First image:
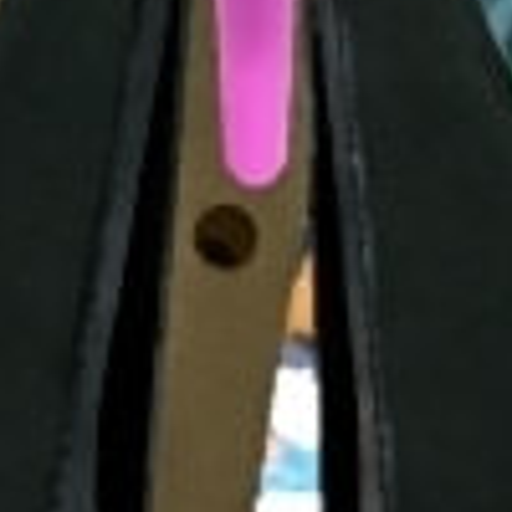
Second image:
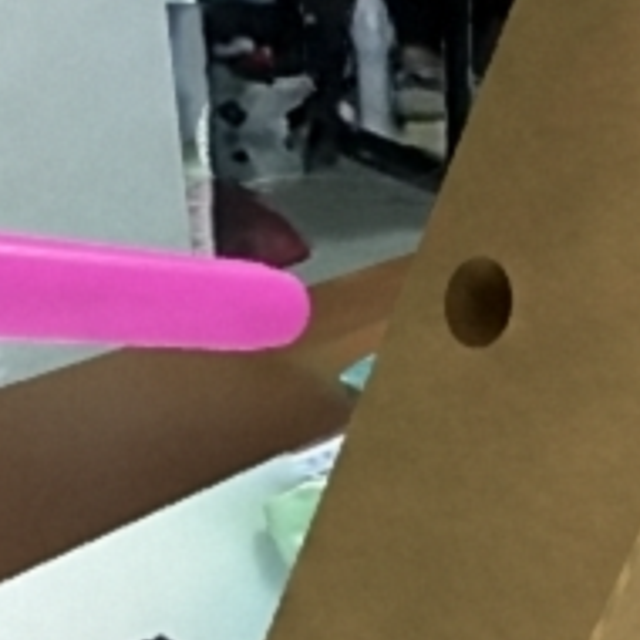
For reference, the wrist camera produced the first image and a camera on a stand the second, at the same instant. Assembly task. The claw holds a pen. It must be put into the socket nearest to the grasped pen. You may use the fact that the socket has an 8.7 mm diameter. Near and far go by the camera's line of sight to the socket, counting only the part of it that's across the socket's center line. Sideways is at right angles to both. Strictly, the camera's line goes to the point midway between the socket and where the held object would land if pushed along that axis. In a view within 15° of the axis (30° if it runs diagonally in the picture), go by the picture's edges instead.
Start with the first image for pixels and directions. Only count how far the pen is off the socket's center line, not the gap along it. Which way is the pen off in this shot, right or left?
It's off to the left.

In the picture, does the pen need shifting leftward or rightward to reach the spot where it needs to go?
It needs shifting rightward.

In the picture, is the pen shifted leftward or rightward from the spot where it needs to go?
It's shifted leftward.

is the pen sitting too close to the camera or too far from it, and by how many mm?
too far from the camera, 2.0 mm

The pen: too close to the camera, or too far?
Too far

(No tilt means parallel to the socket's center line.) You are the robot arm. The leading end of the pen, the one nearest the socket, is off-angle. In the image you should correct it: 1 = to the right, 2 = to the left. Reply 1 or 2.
2

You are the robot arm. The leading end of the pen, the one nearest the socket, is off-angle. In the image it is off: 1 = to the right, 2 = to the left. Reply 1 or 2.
1

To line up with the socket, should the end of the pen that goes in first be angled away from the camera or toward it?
toward

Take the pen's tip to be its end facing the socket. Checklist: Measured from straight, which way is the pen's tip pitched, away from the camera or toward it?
The tip is pitched 6° away from the camera.
